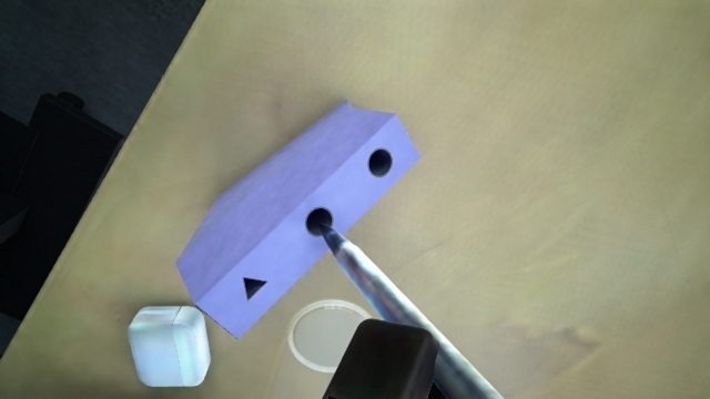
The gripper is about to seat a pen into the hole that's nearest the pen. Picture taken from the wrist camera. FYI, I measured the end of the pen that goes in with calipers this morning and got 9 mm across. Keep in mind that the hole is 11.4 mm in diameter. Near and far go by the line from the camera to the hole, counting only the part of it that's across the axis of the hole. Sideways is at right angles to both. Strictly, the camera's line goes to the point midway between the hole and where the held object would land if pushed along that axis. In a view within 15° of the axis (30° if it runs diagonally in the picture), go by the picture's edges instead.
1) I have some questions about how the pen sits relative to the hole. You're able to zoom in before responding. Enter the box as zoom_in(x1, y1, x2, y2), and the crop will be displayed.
zoom_in(270, 170, 390, 290)
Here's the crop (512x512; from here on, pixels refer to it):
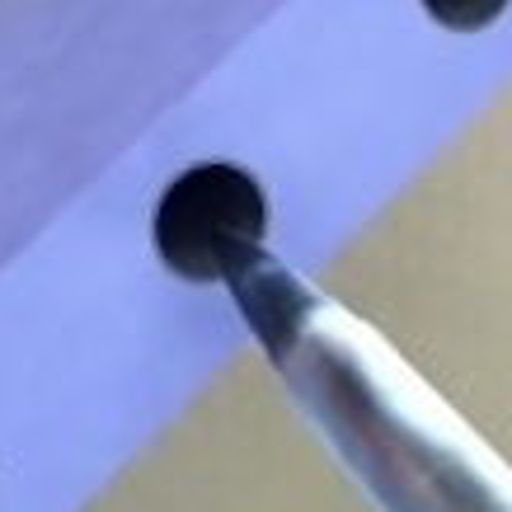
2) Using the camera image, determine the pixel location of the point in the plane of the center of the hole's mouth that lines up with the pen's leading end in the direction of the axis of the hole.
[205, 223]
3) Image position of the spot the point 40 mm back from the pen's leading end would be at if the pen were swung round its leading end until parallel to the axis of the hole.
[440, 376]
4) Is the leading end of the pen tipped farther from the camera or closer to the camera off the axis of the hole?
Farther
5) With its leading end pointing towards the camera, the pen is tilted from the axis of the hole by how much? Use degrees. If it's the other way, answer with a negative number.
-3
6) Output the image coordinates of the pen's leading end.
[210, 226]
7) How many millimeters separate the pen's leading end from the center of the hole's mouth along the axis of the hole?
1.1 mm
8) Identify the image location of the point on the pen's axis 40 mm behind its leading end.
[382, 423]
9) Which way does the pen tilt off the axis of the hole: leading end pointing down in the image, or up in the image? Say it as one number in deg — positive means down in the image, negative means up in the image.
-8
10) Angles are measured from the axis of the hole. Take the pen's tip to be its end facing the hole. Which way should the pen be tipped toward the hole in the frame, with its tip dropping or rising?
dropping
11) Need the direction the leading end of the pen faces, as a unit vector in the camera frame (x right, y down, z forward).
[-0.39, -0.32, 0.86]
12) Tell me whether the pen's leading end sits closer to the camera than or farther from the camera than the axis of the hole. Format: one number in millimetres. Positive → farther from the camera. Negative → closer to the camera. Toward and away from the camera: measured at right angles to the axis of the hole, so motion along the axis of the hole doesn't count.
-0.4
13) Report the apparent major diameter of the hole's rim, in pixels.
118 px
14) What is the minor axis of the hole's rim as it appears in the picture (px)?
102 px
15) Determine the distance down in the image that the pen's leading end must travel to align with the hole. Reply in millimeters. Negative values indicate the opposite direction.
-0.4
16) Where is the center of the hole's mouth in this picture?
[211, 221]
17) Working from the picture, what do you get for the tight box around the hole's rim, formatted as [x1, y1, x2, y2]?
[156, 164, 264, 278]
